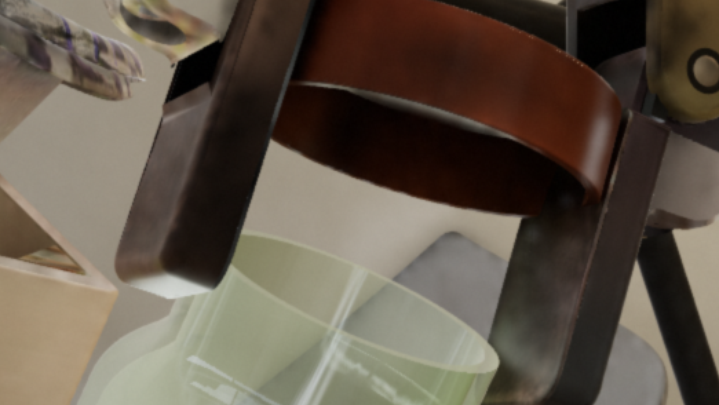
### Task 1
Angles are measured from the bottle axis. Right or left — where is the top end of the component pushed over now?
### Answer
It is pushed over to the left.
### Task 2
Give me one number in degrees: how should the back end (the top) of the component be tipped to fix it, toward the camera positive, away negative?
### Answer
+23°
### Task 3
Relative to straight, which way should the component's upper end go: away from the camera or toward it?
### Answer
Its upper end should go toward the camera.
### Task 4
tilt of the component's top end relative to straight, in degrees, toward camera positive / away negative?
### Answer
-23°
